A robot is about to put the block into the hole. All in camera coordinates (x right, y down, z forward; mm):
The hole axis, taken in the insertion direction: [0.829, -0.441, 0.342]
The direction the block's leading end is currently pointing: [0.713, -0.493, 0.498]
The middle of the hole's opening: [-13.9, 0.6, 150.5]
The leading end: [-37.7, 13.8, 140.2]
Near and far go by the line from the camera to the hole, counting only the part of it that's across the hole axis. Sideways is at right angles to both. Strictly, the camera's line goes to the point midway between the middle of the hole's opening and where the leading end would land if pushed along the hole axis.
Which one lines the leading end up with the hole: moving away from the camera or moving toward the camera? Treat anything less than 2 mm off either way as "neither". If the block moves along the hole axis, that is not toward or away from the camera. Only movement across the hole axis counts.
neither
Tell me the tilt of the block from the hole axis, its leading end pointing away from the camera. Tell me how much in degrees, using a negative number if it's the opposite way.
10
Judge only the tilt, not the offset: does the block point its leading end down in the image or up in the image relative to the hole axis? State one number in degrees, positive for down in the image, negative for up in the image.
-5
